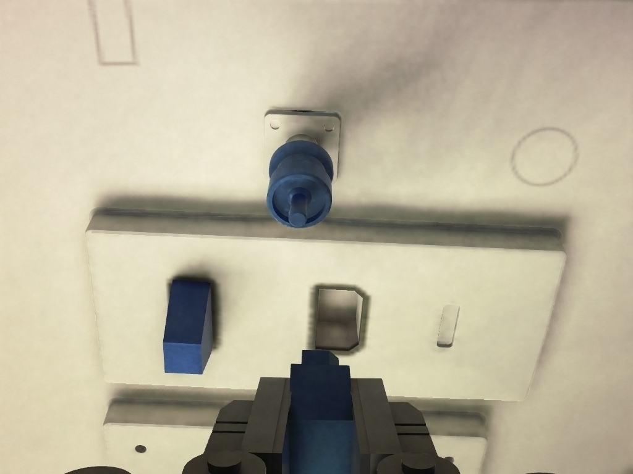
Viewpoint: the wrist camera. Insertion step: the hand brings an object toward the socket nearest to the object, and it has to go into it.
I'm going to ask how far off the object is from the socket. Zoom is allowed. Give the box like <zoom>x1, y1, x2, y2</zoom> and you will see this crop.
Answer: <zoom>190, 144, 520, 474</zoom>
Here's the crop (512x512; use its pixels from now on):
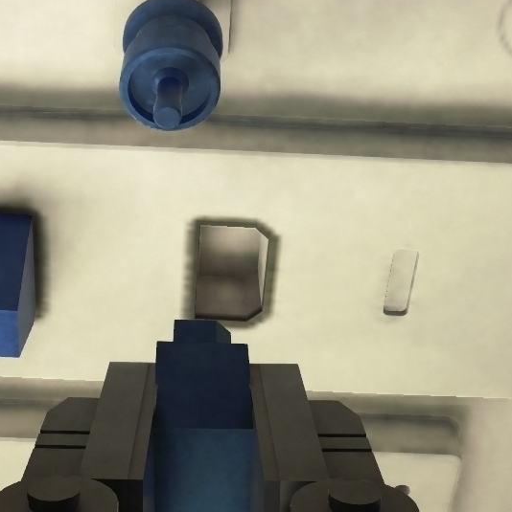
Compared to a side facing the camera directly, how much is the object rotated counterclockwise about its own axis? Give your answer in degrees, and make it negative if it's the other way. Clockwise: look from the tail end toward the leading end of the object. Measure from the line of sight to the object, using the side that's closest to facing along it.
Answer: -1
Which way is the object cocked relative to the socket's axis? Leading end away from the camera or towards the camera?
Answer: away
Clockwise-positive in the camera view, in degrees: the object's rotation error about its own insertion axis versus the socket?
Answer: -3°
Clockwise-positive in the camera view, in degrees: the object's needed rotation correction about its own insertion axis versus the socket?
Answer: 3°
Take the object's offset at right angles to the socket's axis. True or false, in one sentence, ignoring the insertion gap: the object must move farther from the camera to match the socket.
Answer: True, it must move farther from the camera.
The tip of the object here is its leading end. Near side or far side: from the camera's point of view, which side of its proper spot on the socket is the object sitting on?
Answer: Near side
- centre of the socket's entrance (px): (231, 274)
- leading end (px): (201, 369)
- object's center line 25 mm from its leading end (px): (201, 493)
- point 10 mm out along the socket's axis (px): (232, 314)
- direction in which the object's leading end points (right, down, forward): [0.00, -0.43, 0.90]
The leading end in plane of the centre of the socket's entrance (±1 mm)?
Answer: no
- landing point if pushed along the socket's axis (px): (201, 238)
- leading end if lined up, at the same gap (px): (236, 408)
